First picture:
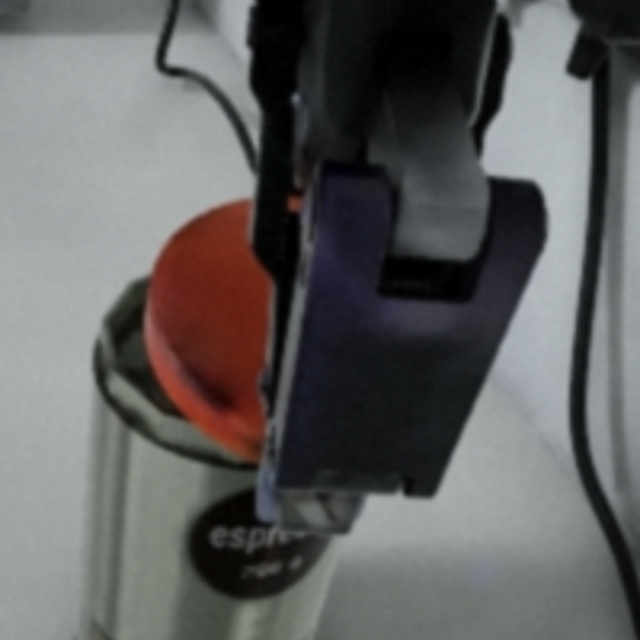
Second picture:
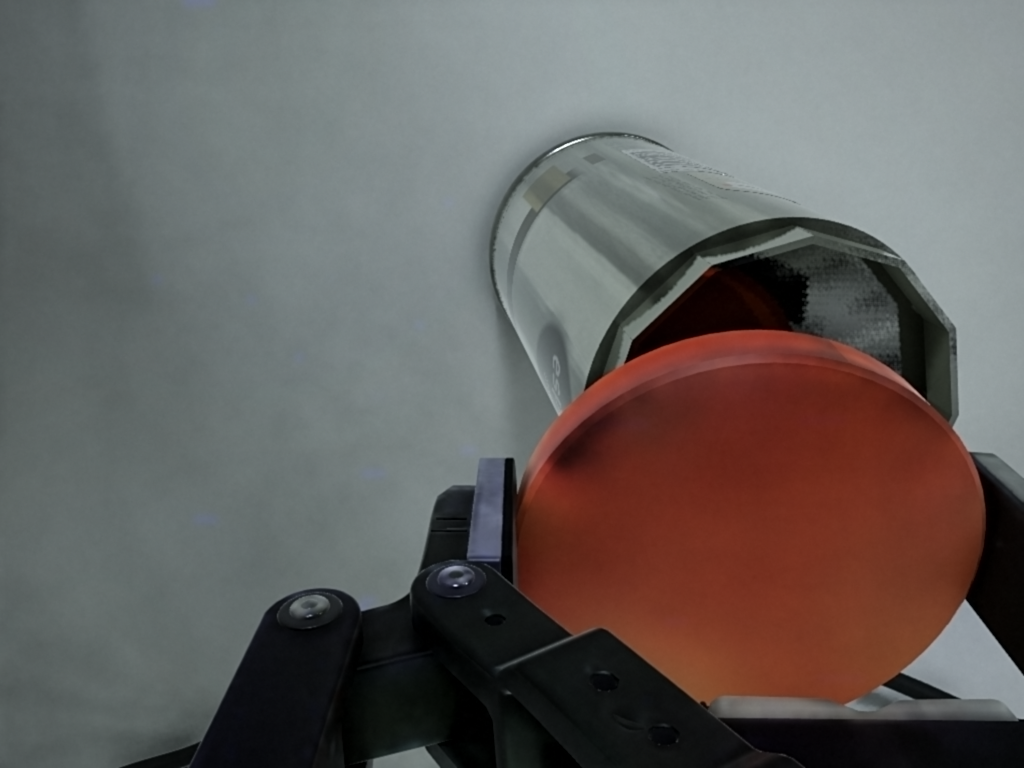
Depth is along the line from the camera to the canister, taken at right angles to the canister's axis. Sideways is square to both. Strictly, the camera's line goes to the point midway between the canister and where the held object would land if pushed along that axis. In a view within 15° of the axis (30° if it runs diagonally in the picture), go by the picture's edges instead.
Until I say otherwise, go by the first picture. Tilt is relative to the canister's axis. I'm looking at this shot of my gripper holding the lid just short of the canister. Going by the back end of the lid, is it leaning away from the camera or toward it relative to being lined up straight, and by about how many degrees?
Toward the camera, 9°

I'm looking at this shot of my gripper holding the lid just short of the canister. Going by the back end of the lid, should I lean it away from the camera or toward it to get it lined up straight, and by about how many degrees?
Away from the camera, 9°

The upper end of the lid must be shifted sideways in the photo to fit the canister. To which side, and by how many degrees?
Left, 6°

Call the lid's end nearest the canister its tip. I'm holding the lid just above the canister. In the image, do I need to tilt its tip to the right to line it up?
Yes

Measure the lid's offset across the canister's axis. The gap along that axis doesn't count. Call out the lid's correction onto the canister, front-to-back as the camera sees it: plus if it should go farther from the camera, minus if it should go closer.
+12.1 mm

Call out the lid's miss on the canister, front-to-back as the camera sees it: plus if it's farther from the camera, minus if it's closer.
-12.1 mm

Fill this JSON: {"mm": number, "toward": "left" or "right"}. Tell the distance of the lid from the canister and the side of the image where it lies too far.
{"mm": 15.1, "toward": "right"}
